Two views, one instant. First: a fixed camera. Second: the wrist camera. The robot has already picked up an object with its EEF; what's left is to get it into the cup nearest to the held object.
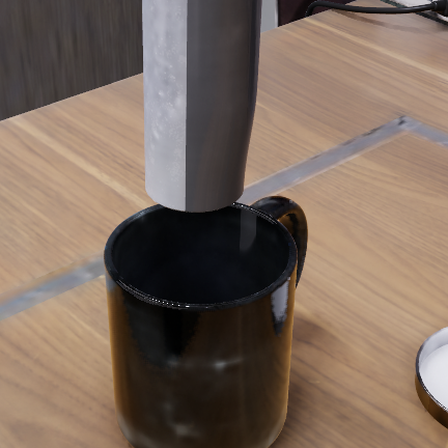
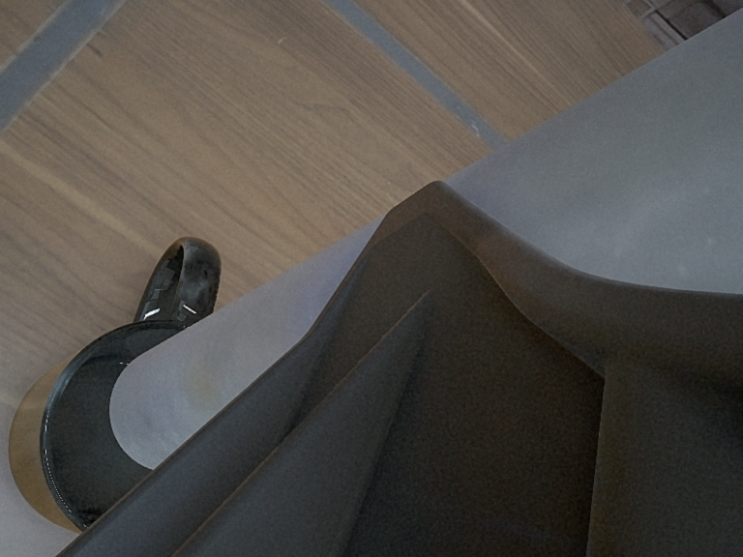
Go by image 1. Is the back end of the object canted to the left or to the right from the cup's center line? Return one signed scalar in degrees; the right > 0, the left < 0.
+1
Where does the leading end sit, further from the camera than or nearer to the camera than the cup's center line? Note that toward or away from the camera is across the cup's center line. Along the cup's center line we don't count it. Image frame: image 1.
Further
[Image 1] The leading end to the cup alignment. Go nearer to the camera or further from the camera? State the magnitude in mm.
Nearer, 9.0 mm
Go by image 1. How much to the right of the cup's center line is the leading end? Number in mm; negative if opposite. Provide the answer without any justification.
-2.8
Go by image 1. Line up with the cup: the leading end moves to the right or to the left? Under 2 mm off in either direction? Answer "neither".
Right
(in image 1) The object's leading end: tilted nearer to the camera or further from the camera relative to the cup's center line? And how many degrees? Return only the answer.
Nearer, 2 degrees
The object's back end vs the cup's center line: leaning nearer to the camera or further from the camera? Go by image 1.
Further
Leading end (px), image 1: (194, 188)
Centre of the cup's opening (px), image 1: (200, 247)
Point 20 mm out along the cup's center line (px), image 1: (200, 212)
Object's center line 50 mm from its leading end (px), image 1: (196, 88)
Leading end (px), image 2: (173, 407)
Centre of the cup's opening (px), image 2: (166, 431)
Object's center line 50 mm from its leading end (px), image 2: (226, 391)
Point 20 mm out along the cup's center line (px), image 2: (182, 429)
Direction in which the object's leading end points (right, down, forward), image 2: [-0.55, 0.25, 0.80]
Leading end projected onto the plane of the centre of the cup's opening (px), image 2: (152, 412)
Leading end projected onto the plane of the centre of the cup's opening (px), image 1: (195, 237)
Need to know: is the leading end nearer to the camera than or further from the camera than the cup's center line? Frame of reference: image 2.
Nearer
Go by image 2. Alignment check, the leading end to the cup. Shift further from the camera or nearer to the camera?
Further
